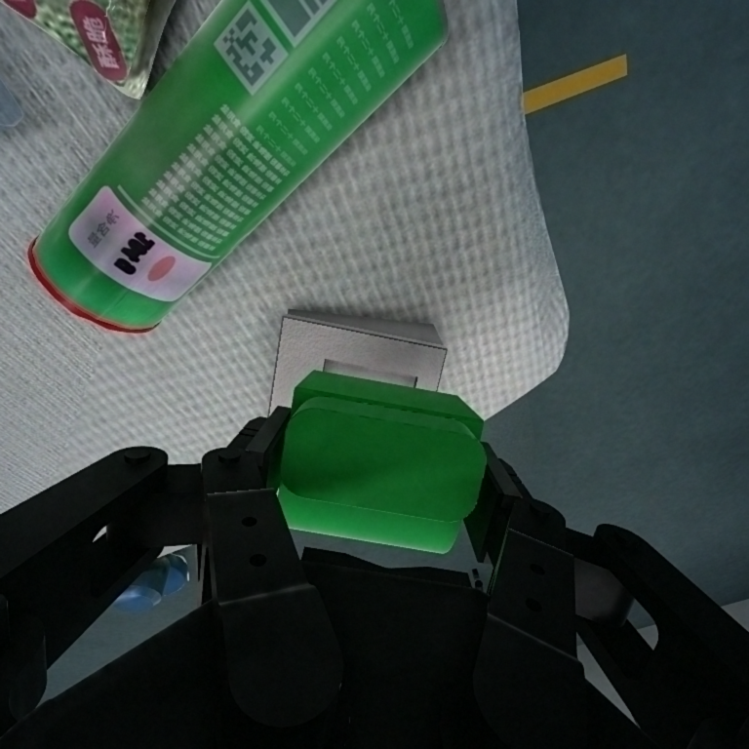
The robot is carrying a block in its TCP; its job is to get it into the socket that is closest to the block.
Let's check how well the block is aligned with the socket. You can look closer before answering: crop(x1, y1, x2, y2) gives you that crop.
crop(230, 250, 560, 580)
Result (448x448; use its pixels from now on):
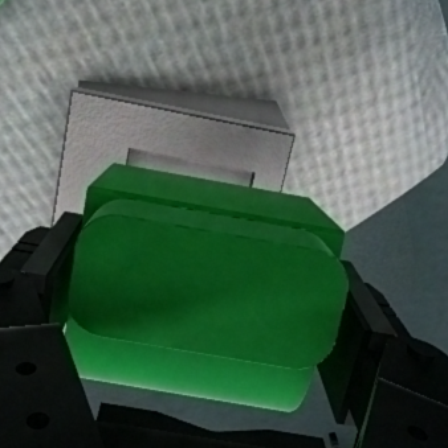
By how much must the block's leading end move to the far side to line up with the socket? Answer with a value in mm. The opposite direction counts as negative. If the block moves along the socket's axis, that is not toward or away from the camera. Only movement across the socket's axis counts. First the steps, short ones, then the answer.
Leading end at x=194, y=271, socket at x=180, y=218
Gap along the axis ≈ 96.4 mm
Pushed straight in, it lands at x=196, y=189
Its miss has a component of 29.5 px to the near side
Scale that way ≈ 1.95 px/mm
Offset = 29.5 / 1.95 = 15.1 mm
=> 15.1
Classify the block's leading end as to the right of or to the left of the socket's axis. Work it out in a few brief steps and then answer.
Leading end at x=194, y=271, socket at x=180, y=218
Gap along the axis ≈ 96.4 mm
Pushed straight in, it lands at x=196, y=189
Its miss has a component of 13.7 px right
Scale that way ≈ 2.04 px/mm
Offset = 13.7 / 2.04 = 6.7 mm
=> Right
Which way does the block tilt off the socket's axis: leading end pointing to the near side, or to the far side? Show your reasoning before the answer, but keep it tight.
Leading end at x=194, y=271
50 mm back along its center line: x=195, y=350
If it were straight, that would be at x=193, y=365
The difference has a component of 15.1 px to the near side
At about 4.12 px/mm, that's 15.1 / 4.12 = 3.7 mm
Its back end leans asin(3.7 / 50) = 4° that way, so its leading end points to the far side
=> Far side
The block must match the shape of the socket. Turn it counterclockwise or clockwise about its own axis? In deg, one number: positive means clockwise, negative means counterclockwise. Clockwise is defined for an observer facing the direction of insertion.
1
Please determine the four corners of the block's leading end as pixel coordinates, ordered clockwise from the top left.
x=112, y=162, x=310, y=197, x=271, y=372, x=83, y=341
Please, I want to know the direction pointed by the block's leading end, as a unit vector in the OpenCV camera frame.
[-0.01, -0.15, 0.99]
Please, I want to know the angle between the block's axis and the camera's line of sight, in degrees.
20
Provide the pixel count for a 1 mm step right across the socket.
2.0
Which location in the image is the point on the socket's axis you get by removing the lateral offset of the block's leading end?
x=170, y=314
